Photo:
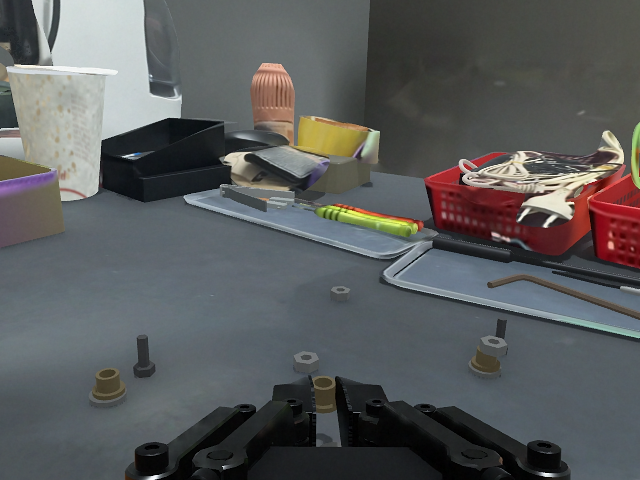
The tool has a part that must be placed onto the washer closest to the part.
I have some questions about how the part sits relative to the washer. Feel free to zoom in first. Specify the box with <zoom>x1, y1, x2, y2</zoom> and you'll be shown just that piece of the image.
<zoom>240, 350, 370, 480</zoom>
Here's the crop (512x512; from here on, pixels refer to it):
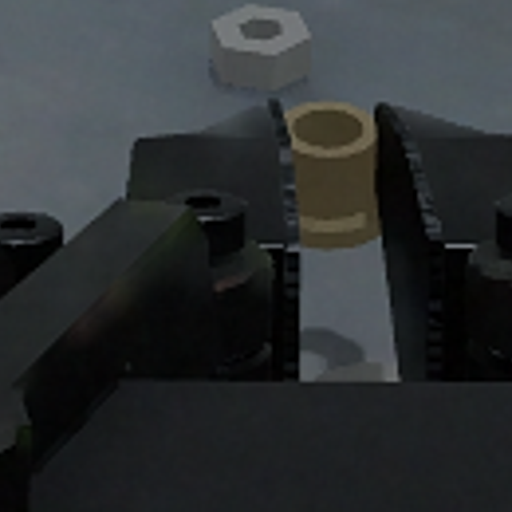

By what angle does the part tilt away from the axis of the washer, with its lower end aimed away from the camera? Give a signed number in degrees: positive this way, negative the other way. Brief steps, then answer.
If it were straight, the part would be seen about 57° from end-on
It's seen about 56° from end-on
Its top leans 57 - 56 = 1° closer to the camera, so its lower end points farther from the camera
Answer: 1

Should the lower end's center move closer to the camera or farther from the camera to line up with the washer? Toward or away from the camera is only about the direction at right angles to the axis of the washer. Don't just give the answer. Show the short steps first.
Lower end at (326, 208), washer at (376, 415)
Gap along the axis ≈ 15.9 mm
Pushed straight on, it lands at (321, 345)
Its miss has a component of 67.4 px farther from the camera
Scale that way ≈ 6.51 px/mm
Offset = 67.4 / 6.51 = 10.4 mm
Answer: closer
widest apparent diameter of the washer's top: 165 px
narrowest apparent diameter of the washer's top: 108 px
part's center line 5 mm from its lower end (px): (327, 164)
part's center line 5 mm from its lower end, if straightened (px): (327, 163)
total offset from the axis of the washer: 11.8 mm
